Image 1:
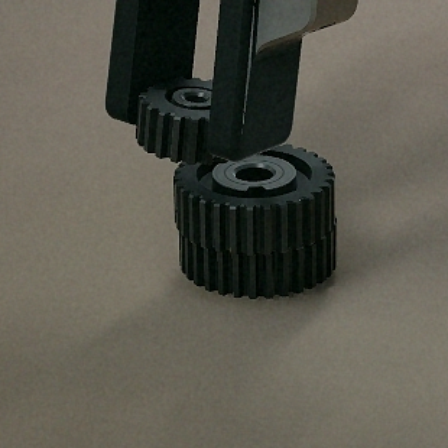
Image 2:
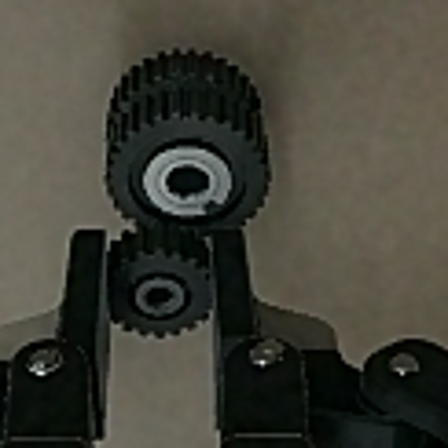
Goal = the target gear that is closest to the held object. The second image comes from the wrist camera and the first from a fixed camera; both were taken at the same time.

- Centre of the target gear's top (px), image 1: (254, 172)
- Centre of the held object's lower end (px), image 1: (191, 142)
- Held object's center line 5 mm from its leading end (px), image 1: (193, 119)
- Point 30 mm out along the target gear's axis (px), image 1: (252, 33)
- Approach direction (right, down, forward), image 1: [0.00, 0.88, 0.48]
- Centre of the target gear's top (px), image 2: (187, 182)
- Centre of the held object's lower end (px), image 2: (157, 266)
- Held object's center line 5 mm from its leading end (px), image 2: (158, 282)
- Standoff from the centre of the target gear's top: 10.1 mm
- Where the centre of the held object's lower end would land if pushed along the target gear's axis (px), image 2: (159, 233)
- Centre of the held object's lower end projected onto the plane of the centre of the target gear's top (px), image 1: (193, 189)
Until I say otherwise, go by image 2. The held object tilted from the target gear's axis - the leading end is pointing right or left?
Left
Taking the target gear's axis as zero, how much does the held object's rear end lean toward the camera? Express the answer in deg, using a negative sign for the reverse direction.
+4.3
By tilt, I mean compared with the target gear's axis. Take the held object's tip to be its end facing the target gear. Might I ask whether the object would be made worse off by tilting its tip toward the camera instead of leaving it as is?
No
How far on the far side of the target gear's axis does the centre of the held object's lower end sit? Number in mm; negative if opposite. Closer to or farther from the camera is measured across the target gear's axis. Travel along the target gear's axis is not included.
+13.6
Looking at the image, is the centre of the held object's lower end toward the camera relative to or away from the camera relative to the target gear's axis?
Away
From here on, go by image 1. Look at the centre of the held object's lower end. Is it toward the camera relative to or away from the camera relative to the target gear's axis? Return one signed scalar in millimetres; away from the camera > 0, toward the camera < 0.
-7.6
